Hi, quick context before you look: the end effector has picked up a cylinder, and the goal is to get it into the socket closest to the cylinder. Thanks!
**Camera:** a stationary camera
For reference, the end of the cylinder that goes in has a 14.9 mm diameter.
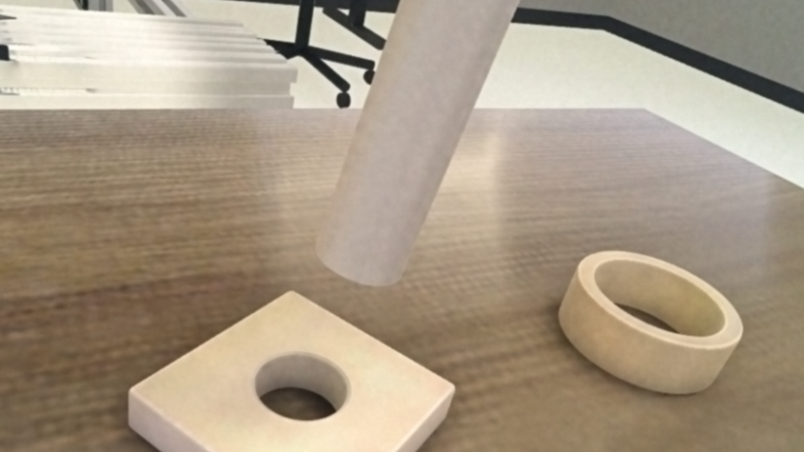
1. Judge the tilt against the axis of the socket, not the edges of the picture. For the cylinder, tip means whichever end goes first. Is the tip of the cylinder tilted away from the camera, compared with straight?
No
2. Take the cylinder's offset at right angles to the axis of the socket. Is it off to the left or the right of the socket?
right
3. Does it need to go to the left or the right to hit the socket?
left
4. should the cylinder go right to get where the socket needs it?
no
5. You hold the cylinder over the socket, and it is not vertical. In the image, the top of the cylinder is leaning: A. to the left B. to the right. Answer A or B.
B
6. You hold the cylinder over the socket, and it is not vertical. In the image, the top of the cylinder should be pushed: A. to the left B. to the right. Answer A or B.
A
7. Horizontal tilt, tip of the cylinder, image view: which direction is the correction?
Right
